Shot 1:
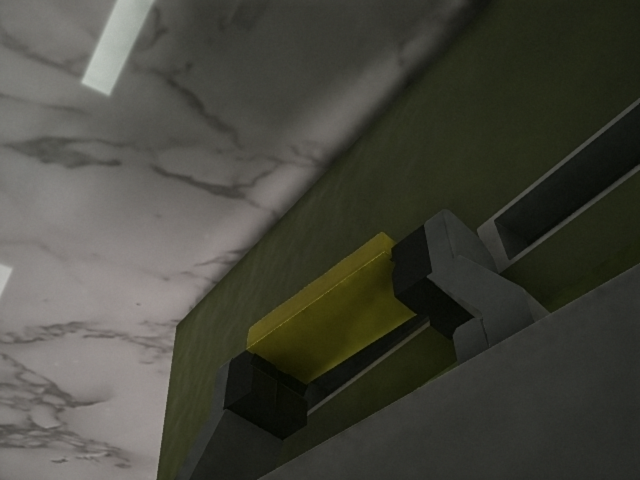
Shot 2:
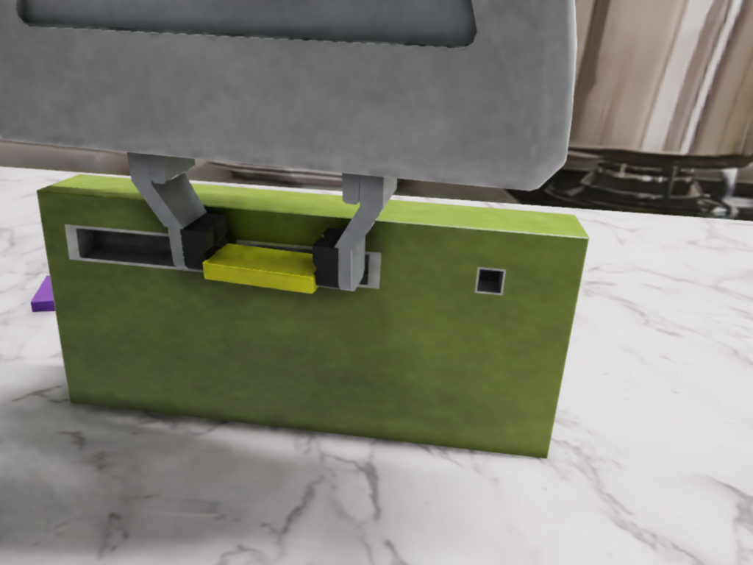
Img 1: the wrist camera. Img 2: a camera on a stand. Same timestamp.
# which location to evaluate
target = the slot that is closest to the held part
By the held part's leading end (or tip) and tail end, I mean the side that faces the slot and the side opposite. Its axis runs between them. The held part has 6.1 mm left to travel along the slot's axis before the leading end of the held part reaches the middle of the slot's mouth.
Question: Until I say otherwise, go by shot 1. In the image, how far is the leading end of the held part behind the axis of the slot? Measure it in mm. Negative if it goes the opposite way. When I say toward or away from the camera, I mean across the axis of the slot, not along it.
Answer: -10.2
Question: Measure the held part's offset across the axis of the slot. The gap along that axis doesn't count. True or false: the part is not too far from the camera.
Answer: True
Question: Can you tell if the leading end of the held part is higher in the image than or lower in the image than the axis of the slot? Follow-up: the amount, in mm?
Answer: 5.0 mm higher
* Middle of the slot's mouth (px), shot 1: [356, 351]
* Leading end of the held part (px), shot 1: [368, 334]
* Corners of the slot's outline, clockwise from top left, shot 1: [297, 377], [420, 278], [430, 320], [299, 417]
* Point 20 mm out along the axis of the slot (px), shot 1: [293, 323]
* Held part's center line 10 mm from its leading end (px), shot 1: [339, 313]
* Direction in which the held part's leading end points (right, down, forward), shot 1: [0.70, 0.54, 0.46]
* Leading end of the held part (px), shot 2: [277, 257]
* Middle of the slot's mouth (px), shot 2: [307, 264]
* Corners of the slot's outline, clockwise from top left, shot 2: [247, 243], [369, 254], [367, 285], [248, 273]
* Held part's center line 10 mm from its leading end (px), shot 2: [267, 267]
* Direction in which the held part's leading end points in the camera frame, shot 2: [0.25, -0.43, 0.87]
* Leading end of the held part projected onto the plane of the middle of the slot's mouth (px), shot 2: [281, 252]
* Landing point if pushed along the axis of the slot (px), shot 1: [387, 343]
